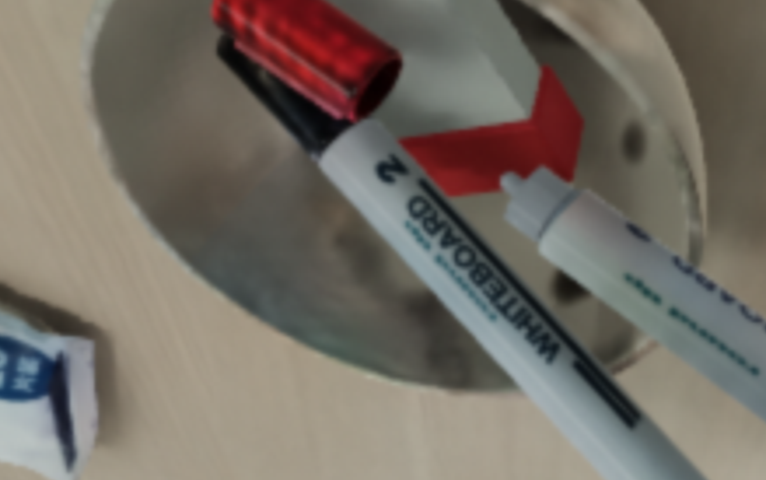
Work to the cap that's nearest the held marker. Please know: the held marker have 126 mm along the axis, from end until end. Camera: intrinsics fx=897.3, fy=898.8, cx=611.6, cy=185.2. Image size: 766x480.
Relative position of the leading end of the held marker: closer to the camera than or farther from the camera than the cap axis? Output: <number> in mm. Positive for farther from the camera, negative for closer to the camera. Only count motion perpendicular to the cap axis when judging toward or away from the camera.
-0.6
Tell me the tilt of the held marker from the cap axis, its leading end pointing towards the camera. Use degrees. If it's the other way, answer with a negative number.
-7
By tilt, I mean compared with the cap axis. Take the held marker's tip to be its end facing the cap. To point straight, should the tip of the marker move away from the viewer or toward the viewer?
toward
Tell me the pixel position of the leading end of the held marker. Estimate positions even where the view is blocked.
[502, 176]
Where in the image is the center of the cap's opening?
[378, 88]
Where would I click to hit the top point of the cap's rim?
[400, 58]
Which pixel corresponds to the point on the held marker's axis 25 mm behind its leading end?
[618, 261]
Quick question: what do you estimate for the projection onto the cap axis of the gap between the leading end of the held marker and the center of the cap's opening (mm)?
26.7
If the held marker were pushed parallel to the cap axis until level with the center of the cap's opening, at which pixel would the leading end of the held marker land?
[376, 89]
